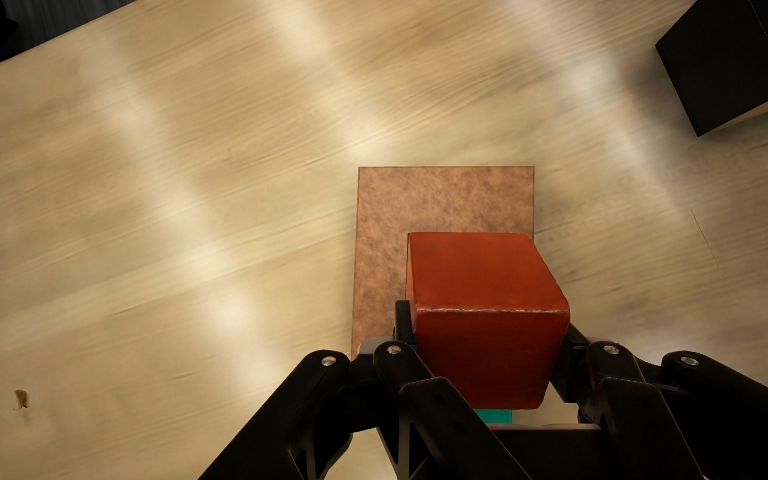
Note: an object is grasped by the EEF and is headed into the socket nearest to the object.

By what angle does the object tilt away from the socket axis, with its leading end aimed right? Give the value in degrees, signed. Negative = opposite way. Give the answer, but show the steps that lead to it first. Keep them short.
Leading end at (461, 278)
50 mm back along its center line: (484, 365)
If it were straight, that would be at (468, 282)
The difference has a component of 16.5 px right
At about 3.02 px/mm, that's 16.5 / 3.02 = 5.5 mm
Its rear end leans asin(5.5 / 50) = 6° that way, so its leading end points left
So: -6
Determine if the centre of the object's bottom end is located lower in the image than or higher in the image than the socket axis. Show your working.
Leading end at (461, 278), socket at (451, 279)
Gap along the axis ≈ 41.6 mm
Pushed straight in, it lands at (458, 276)
Its miss has a component of 2.4 px up in the image
Scale that way ≈ 1.79 px/mm
Offset = 2.4 / 1.79 = 1.3 mm
So: Higher
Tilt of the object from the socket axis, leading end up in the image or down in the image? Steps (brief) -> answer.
Leading end at (461, 278)
50 mm back along its center line: (484, 365)
If it were straight, that would be at (468, 282)
The difference has a component of 86.7 px down in the image
At about 2.98 px/mm, that's 86.7 / 2.98 = 29.1 mm
Its rear end leans asin(29.1 / 50) = 36° that way, so its leading end points up in the image
So: Up
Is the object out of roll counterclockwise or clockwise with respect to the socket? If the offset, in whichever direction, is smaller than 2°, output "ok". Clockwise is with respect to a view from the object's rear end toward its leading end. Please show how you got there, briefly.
Across its leading end, its midline runs from (406, 277) to (517, 279)
Matched to the socket, that would run from (406, 278) to (517, 278)
So it's rolled about 1° clockwise
So: ok
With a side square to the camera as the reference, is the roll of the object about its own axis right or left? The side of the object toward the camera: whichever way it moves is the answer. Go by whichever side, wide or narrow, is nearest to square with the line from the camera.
Right
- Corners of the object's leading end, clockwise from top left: (408, 230), (527, 231), (507, 319), (404, 318)
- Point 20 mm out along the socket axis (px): (452, 280)
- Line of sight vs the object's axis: 38°
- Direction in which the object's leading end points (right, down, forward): [0.01, -0.52, 0.85]
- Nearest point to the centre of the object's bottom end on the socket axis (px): (453, 281)
